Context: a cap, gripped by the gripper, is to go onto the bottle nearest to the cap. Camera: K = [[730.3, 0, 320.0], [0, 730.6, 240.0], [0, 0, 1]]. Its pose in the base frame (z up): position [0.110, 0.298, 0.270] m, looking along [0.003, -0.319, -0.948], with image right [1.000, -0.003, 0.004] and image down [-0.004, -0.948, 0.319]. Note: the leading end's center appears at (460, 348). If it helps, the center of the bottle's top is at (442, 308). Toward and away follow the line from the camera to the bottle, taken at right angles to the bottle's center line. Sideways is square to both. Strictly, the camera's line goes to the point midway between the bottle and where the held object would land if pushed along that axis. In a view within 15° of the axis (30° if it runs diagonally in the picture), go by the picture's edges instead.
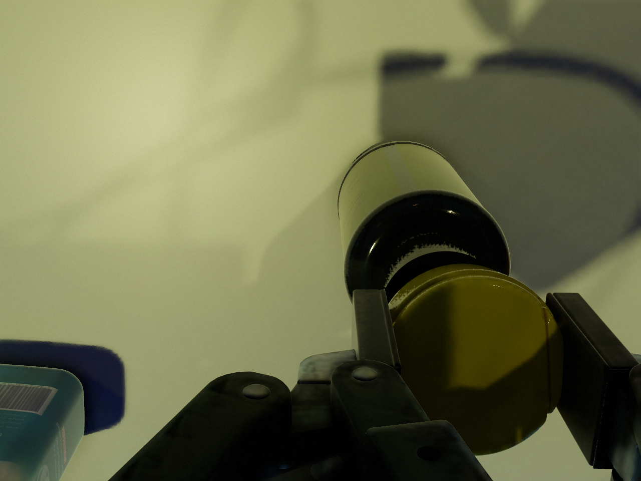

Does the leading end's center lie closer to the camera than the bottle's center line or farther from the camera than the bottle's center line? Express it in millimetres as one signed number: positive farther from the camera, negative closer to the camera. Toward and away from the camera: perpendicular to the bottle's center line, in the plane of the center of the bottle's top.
-0.2
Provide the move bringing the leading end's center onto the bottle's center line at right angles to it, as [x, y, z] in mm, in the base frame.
[-0.4, -0.4, 0.0]
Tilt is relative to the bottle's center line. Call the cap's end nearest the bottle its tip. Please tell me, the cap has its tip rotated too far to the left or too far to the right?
Too far to the left.
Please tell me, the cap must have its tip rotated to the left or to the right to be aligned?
To the right.
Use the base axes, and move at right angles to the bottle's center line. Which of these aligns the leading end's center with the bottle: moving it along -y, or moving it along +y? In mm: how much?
-y, 0.4 mm
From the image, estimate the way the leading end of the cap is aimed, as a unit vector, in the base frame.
[-0.01, -0.21, -0.98]
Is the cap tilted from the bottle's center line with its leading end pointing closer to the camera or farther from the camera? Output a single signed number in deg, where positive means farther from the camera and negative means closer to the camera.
+11
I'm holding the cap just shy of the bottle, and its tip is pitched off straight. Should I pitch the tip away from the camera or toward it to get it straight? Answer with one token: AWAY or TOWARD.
TOWARD
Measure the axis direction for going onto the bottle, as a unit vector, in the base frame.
[0.00, 0.00, -1.00]
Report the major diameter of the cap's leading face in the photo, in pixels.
171 px
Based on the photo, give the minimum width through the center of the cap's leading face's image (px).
164 px
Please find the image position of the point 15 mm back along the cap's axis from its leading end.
(474, 366)
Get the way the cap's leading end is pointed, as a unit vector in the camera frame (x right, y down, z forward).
[-0.02, -0.11, 0.99]
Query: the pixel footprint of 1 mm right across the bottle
3.8
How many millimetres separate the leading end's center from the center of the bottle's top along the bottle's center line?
23.2 mm
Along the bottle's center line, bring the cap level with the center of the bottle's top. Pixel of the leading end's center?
(443, 307)
